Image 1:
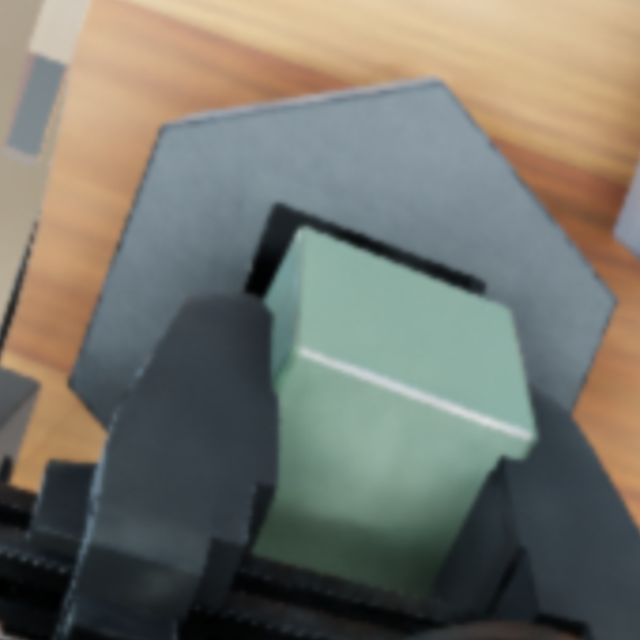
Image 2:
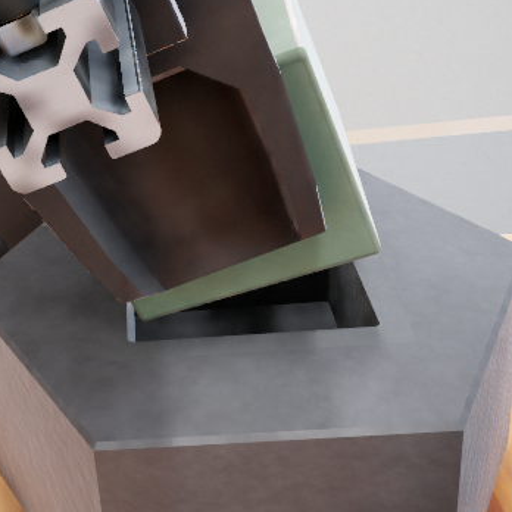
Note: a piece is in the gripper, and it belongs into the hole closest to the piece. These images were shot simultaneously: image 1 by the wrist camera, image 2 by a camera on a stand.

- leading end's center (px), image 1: (358, 357)
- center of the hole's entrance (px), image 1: (340, 346)
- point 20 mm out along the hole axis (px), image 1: (338, 378)
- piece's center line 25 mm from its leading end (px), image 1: (362, 474)
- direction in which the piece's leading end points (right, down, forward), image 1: [-0.05, -0.40, 0.91]
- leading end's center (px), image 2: (247, 213)
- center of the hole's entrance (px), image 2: (237, 266)
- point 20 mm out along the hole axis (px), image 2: (232, 131)
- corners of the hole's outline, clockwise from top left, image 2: (125, 220), (328, 204), (381, 326), (127, 342)
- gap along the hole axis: 9 mm
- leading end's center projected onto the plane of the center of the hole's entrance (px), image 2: (249, 274)
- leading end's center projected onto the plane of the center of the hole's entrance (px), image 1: (359, 343)
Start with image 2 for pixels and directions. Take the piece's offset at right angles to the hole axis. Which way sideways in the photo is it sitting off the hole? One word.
right
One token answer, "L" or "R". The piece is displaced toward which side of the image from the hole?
R
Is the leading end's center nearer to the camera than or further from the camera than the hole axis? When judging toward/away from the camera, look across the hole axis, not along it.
nearer
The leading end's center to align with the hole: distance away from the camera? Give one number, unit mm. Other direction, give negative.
2
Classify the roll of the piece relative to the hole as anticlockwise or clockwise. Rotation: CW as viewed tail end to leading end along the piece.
clockwise
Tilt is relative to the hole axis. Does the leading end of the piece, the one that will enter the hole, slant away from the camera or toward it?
away
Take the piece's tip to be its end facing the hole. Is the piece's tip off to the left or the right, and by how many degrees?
The right, 17.9°
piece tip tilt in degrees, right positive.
17.9
